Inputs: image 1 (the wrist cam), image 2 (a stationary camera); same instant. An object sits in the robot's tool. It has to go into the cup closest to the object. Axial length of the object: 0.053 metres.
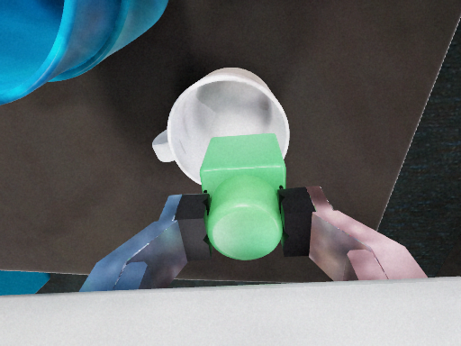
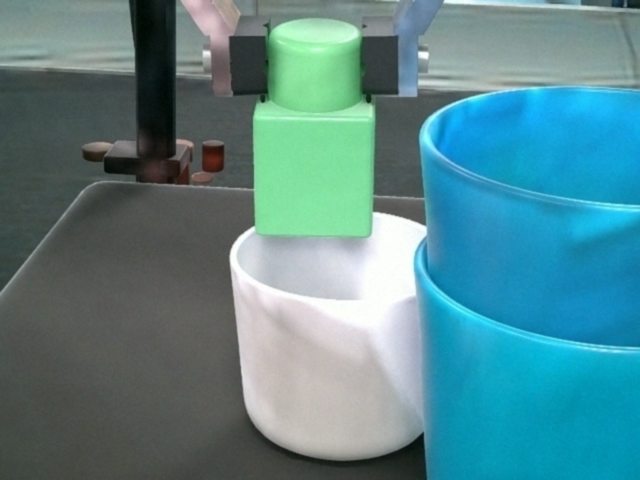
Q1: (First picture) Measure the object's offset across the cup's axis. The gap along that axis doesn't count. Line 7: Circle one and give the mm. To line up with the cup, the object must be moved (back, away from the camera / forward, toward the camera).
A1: Forward, toward the camera, 8.1 mm
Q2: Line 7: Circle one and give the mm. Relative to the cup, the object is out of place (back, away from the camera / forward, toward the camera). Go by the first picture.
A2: Back, away from the camera, 8.1 mm
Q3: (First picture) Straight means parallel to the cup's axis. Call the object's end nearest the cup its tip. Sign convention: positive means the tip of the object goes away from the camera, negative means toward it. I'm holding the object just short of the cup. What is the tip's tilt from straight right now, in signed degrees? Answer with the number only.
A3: 4.5
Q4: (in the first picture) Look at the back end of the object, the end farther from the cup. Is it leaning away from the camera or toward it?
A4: Toward it
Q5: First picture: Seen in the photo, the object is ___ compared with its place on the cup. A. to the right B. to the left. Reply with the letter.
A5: A
